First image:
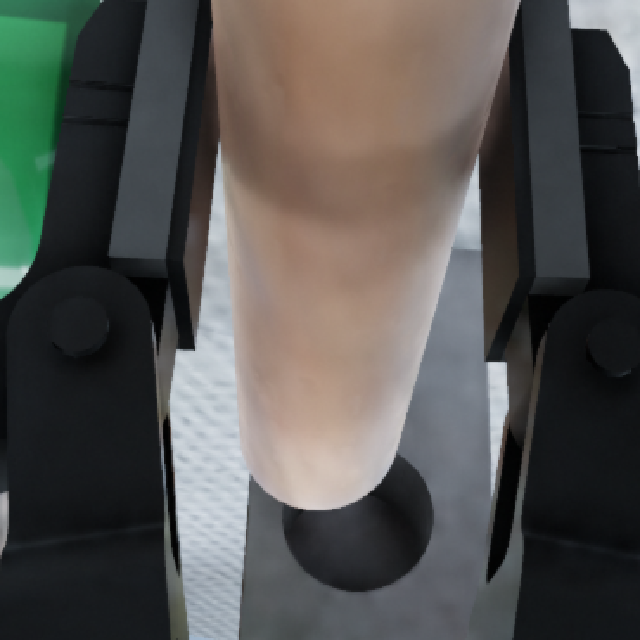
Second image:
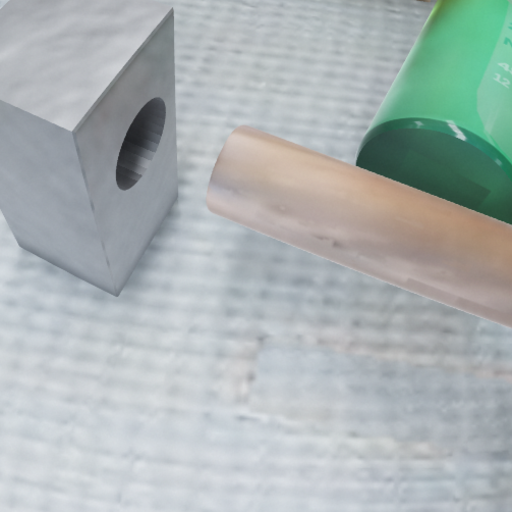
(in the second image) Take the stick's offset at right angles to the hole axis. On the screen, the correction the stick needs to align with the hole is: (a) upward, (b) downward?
(b) downward
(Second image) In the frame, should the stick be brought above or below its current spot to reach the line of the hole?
Below
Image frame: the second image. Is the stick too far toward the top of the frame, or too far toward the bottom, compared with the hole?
Too far toward the top
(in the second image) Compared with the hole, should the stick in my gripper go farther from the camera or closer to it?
It should go closer to the camera.
